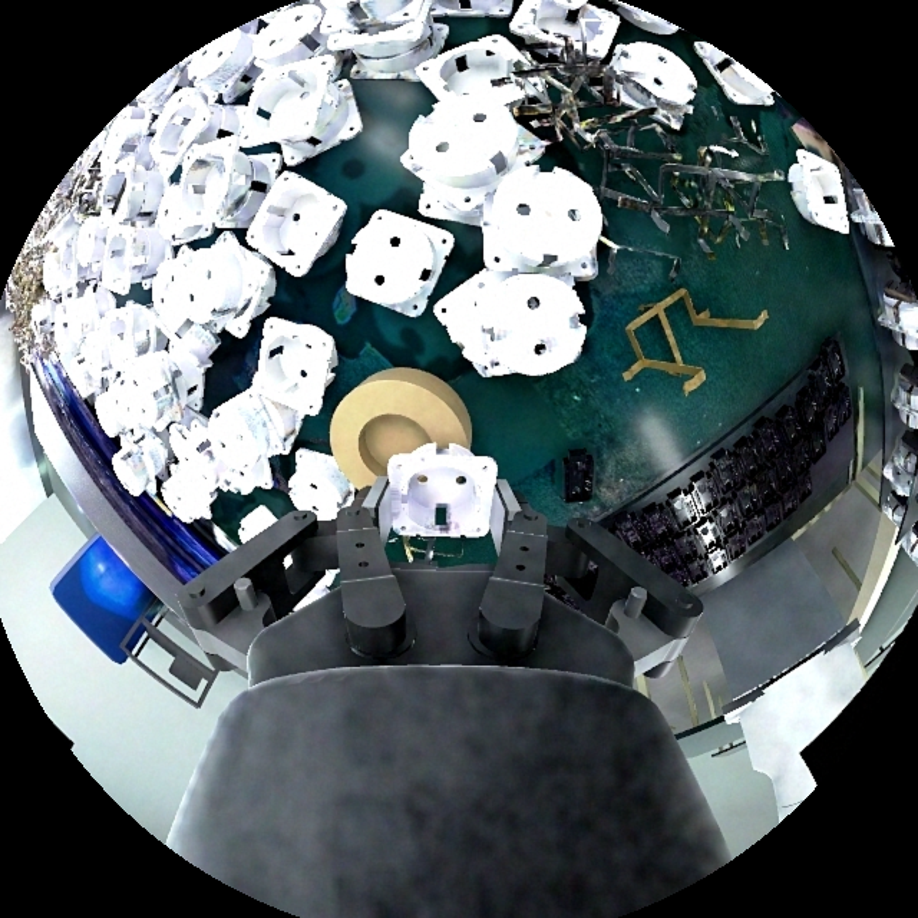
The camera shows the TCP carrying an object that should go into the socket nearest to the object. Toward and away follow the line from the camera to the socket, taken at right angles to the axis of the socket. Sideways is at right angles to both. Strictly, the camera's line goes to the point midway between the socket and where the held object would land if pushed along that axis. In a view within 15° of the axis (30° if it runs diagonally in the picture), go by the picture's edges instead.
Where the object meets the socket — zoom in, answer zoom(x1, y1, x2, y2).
zoom(270, 290, 580, 600)
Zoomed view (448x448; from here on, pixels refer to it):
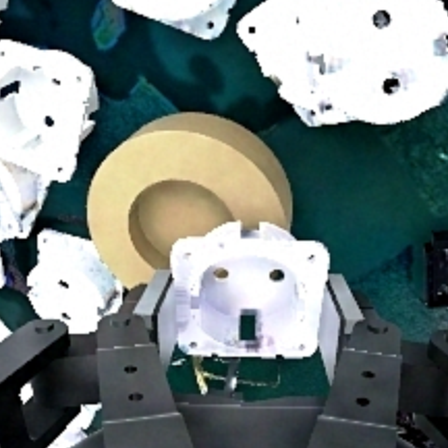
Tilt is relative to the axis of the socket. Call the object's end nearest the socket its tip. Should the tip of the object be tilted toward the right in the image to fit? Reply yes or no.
yes
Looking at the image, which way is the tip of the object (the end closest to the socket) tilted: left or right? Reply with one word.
left
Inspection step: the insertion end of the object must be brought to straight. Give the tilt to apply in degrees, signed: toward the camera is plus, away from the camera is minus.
4°
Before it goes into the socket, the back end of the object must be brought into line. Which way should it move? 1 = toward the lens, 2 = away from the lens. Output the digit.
2
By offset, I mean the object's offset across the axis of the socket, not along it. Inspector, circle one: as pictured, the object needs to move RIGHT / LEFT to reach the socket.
Left
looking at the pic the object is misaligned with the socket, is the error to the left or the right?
to the right
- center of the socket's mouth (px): [181, 232]
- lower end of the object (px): [249, 272]
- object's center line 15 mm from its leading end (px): [248, 298]
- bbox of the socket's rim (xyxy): [127, 179, 238, 280]
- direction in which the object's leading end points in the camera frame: [-0.04, -0.50, 0.87]
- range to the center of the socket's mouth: 17.8 cm
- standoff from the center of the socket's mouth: 10.4 mm
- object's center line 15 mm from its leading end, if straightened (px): [241, 298]
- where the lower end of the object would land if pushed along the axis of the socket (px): [253, 257]
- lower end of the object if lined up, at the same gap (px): [173, 247]
